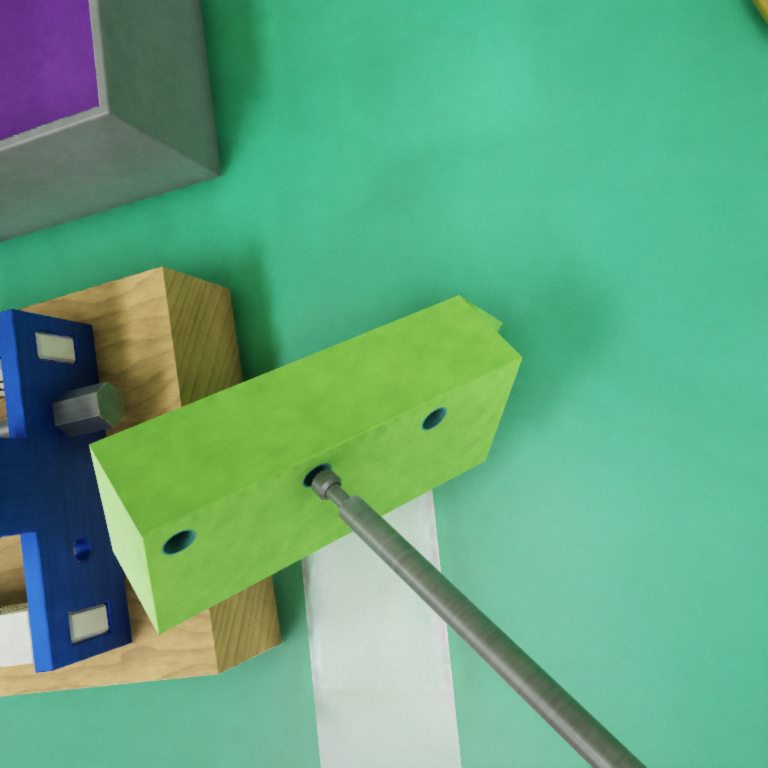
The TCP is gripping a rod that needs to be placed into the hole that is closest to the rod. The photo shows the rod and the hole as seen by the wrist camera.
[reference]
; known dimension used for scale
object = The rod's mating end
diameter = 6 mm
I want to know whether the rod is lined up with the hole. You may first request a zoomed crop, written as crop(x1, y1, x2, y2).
crop(240, 400, 460, 620)
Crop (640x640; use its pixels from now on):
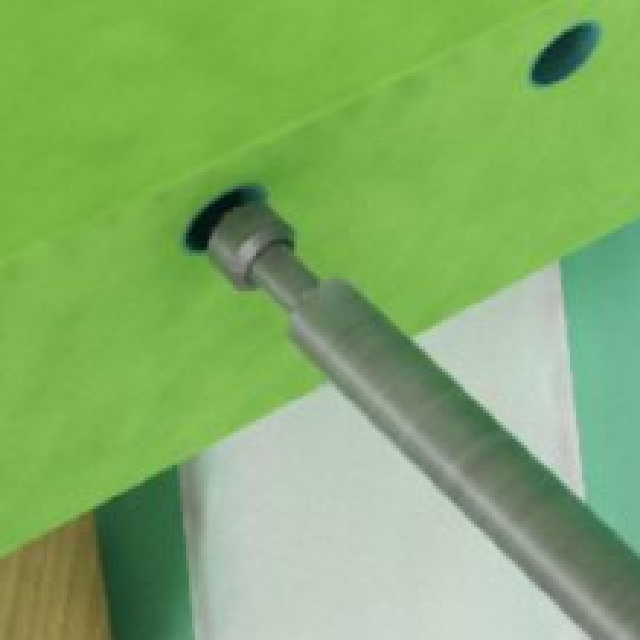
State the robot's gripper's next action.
Swing the rod's rear end 7.5° left and 7.1° away from the camera, pivoting on its leading end. Shift the rod 2 mm away from the camera. Then guide it straight in.
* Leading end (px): (234, 229)
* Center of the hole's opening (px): (224, 219)
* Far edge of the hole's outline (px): (236, 236)
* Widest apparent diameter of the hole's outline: 89 px
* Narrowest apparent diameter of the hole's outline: 41 px
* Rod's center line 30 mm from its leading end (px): (506, 491)
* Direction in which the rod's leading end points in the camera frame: [-0.64, -0.51, 0.58]
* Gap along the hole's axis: 2 mm
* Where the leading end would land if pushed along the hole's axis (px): (219, 209)
